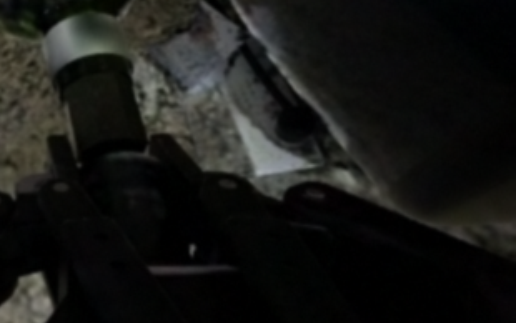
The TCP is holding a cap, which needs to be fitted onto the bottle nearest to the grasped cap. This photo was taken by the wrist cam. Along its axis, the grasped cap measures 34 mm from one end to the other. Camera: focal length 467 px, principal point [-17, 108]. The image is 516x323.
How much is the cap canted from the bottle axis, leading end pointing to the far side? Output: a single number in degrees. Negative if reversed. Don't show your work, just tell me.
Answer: +13
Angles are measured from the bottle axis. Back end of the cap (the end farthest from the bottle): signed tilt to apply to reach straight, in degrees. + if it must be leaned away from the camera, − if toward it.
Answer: 13°
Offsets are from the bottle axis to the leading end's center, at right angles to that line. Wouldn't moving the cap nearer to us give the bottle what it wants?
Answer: No
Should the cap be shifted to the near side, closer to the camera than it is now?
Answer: No
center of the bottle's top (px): [111, 153]
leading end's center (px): [117, 180]
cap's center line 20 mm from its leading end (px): [130, 236]
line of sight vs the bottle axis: 67 degrees
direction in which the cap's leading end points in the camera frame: [0.01, -0.74, 0.68]
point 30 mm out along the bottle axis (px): [132, 240]
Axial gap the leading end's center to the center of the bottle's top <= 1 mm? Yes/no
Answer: no
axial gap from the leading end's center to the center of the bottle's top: 0.0110 m
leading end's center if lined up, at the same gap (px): [118, 183]
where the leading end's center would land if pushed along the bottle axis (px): [110, 150]
